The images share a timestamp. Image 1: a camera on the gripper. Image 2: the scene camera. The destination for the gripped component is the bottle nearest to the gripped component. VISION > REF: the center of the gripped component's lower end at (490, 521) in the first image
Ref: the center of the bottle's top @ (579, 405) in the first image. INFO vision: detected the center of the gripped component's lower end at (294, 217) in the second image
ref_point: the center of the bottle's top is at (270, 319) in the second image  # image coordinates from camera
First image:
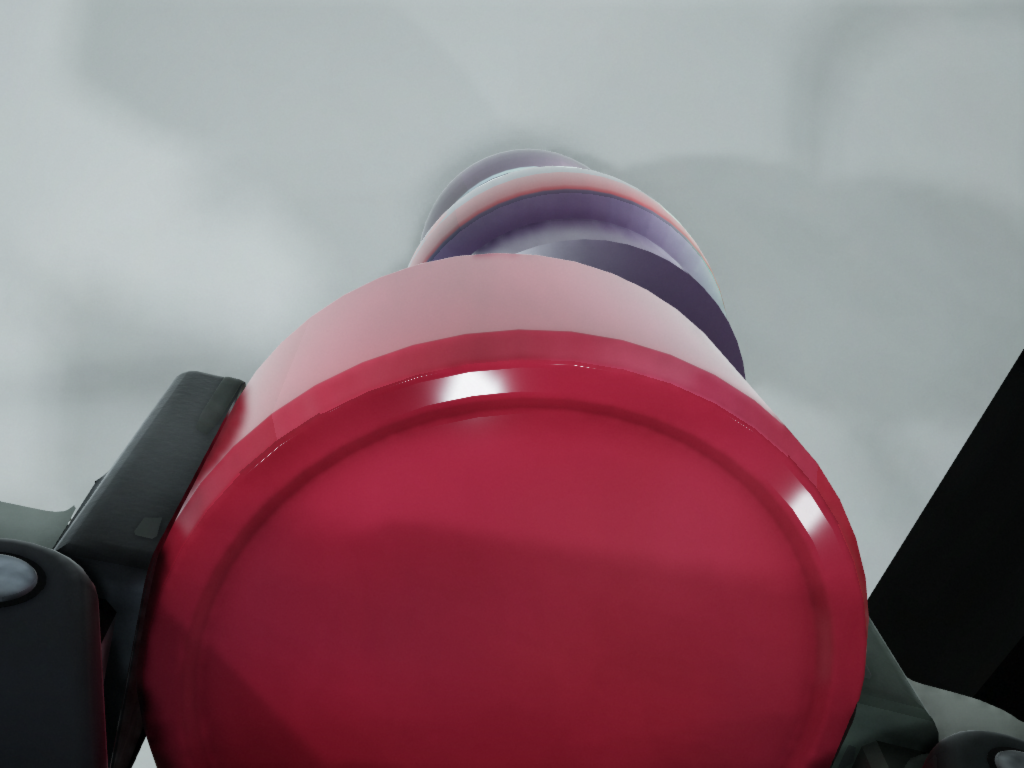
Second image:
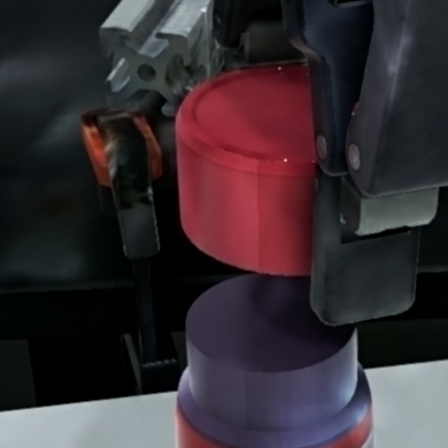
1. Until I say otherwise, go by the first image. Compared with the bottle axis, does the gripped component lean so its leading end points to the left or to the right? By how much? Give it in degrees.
left, 1°
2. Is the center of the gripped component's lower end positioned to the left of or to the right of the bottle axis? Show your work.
Leading end at (490, 521), bottle at (579, 405)
Gap along the axis ≈ 36.0 mm
Pushed straight on, it lands at (485, 404)
Its miss has a component of 91.8 px to the left
Scale that way ≈ 8.05 px/mm
Offset = 91.8 / 8.05 = 11.4 mm
Answer: left
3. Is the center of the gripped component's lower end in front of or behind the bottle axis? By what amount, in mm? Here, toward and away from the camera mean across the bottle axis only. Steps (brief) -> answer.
The first image: leading end at (490, 521), bottle at (579, 405)
The second image: leading end at (294, 217), bottle at (270, 319)
Let g be the gap along the axis, d the offset away from the first image's camera, and s the offset to the right in the first image
s ≈ -11.4 mm
In the first image it looks 7.8 mm out along the axis: 0.32 g + 0.94 d + 0.12 s = 7.8
In the second image it looks 23.0 mm out along the axis: 0.8 g + 0.41 d + 0.43 s = 23.0
Solving: g = 36.2 mm, d = -2.6 mm
Answer: in front, 2.6 mm
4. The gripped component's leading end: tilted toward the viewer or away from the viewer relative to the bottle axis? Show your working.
If it were straight, the gripped component would be seen about 24° from end-on
It's seen about 26° from end-on
Its back end leans 26 - 24 = 2° away from the viewer, so its leading end points toward the viewer
Answer: toward
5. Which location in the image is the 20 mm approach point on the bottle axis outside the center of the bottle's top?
(597, 462)
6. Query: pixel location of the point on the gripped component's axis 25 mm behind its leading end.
(508, 678)
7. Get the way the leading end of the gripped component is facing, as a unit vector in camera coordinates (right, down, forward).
[-0.07, -0.33, 0.94]
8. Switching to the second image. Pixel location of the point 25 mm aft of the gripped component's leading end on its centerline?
(293, 118)
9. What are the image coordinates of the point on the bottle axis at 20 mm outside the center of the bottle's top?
(268, 252)
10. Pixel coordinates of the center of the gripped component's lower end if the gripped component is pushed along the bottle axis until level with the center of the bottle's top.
(297, 343)
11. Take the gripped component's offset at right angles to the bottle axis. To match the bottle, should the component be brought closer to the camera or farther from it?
Farther
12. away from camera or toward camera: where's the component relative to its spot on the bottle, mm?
toward camera, 9.8 mm
